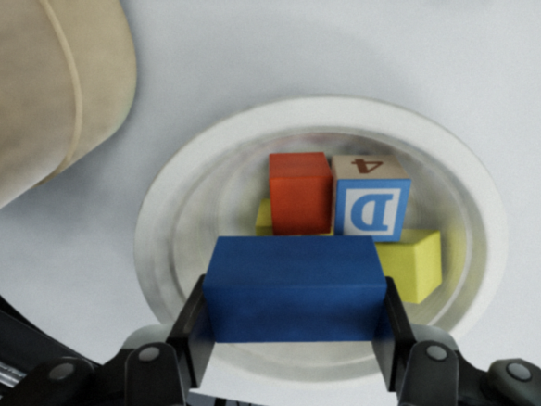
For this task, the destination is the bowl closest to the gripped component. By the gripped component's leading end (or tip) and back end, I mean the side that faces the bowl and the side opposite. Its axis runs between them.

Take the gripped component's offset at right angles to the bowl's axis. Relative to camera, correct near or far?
Far
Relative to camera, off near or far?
Near
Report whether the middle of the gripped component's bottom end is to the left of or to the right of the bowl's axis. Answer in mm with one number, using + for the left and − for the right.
10
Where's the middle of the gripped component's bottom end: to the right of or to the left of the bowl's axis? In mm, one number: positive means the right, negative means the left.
-10
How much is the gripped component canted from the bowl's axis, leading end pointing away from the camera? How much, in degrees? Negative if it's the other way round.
0
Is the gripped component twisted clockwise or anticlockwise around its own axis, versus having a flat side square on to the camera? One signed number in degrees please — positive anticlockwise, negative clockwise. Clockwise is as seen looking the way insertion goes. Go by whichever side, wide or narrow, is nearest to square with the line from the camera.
1
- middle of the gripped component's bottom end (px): (296, 263)
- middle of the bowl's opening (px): (321, 291)
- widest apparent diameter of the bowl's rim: 333 px
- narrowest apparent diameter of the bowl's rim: 255 px
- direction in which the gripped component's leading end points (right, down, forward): [-0.03, -0.63, 0.78]
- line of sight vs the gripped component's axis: 39°
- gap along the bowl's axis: 1 mm
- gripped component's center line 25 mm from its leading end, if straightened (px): (294, 308)
